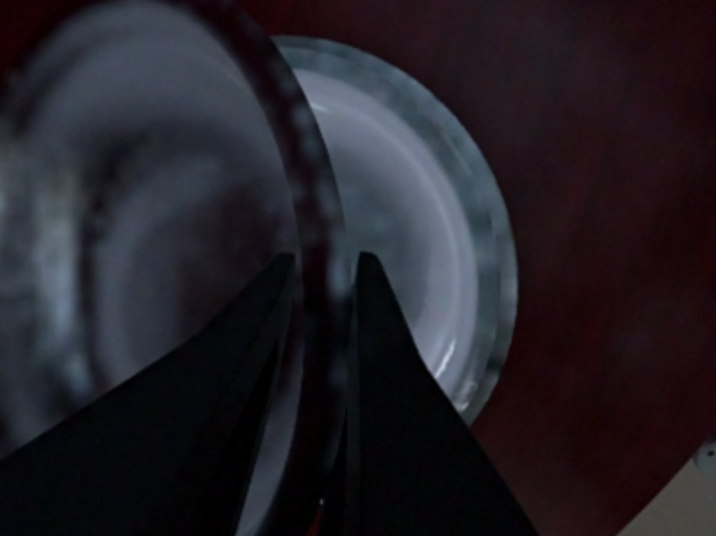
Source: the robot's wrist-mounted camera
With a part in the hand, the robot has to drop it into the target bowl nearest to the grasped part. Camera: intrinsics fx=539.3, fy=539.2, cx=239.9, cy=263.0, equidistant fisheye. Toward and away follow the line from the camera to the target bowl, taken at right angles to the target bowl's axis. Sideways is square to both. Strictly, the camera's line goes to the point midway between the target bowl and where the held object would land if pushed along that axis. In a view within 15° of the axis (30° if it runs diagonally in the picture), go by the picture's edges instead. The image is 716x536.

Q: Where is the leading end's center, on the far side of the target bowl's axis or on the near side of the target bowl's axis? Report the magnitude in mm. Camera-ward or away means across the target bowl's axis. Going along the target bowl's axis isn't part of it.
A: 7 mm to the far side
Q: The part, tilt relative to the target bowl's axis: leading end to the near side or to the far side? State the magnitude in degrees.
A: 10 deg to the near side
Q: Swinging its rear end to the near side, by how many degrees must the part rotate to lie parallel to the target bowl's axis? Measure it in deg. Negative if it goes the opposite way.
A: 10
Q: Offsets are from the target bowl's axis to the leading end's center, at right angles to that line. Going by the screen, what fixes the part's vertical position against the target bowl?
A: Bring it lower
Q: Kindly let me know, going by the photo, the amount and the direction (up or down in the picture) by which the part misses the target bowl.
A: Up, 5 mm
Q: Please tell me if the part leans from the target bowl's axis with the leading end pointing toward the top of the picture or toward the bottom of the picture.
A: down
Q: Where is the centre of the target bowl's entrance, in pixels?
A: (251, 288)
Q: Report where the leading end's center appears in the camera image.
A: (178, 304)
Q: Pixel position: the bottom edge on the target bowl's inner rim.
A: (331, 479)
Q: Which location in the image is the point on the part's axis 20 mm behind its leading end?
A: (127, 305)
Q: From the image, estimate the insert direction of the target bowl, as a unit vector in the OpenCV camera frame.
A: [0.45, -0.15, 0.88]
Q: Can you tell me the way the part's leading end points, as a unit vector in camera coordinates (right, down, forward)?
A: [0.66, 0.03, 0.75]
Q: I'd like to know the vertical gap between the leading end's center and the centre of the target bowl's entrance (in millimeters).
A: 38
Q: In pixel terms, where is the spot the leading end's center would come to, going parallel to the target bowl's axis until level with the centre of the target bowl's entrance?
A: (232, 282)
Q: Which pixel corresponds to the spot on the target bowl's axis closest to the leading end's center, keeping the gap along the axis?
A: (199, 311)
